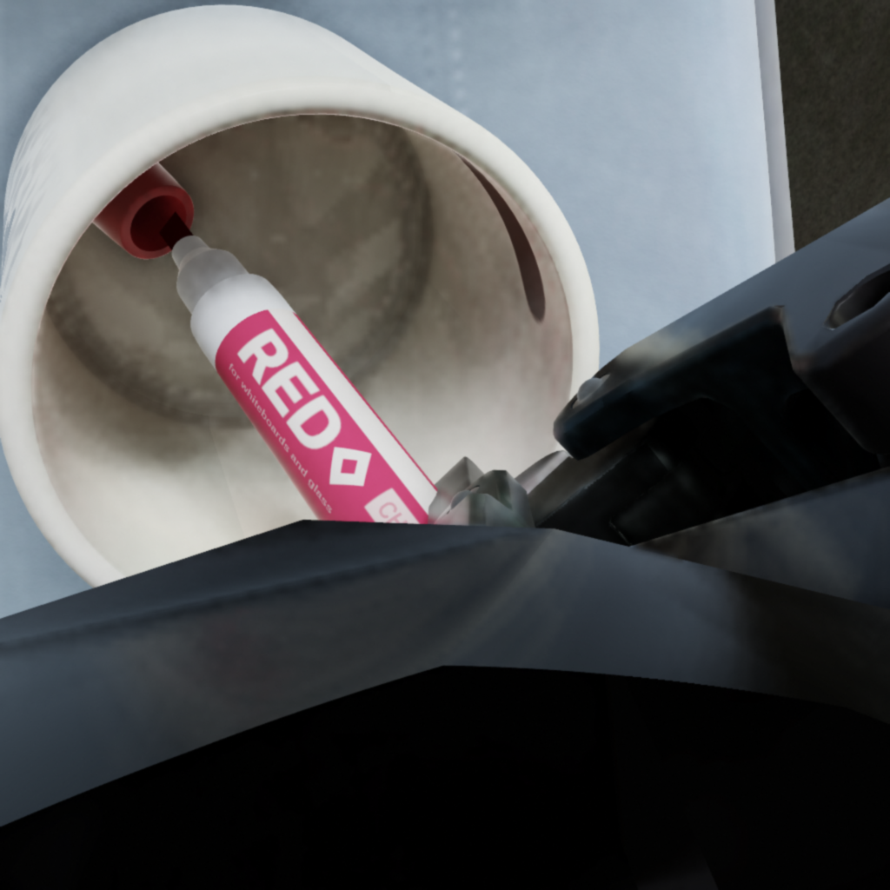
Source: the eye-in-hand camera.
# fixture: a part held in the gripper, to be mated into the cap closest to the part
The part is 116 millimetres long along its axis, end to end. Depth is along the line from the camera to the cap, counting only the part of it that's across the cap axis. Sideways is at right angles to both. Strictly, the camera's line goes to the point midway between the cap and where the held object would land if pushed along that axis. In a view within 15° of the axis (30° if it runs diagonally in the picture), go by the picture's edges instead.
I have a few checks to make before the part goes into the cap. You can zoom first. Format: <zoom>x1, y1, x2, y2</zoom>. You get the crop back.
<zoom>0, 20, 350, 370</zoom>
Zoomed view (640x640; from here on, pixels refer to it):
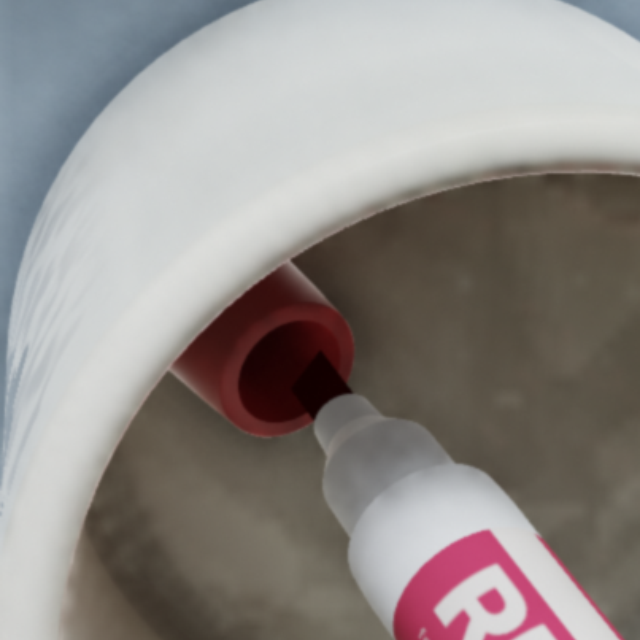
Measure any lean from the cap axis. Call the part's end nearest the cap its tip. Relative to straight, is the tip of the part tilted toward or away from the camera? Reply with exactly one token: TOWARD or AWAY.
AWAY
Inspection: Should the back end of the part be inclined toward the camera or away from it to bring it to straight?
The back end should be inclined 1.9° away from the camera.
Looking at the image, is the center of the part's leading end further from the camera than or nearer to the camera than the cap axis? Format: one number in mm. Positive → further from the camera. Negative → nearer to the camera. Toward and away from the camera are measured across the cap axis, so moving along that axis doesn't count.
-11.1
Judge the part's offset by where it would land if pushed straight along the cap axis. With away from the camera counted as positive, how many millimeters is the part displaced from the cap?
-11.1 mm
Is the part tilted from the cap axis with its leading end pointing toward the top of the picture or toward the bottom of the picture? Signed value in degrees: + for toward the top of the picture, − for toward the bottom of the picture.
+7.5
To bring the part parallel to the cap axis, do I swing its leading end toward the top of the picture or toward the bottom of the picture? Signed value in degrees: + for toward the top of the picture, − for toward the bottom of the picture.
-7.5
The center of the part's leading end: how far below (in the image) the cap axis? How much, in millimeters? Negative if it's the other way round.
-1.8
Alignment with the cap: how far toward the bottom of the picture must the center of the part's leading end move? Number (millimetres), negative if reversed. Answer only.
+1.8
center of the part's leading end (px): (314, 371)
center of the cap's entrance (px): (290, 372)
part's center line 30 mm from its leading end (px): (458, 564)
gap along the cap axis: 13.3 mm
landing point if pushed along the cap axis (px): (241, 303)
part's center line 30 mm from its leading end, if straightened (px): (494, 539)
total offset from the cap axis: 11.2 mm
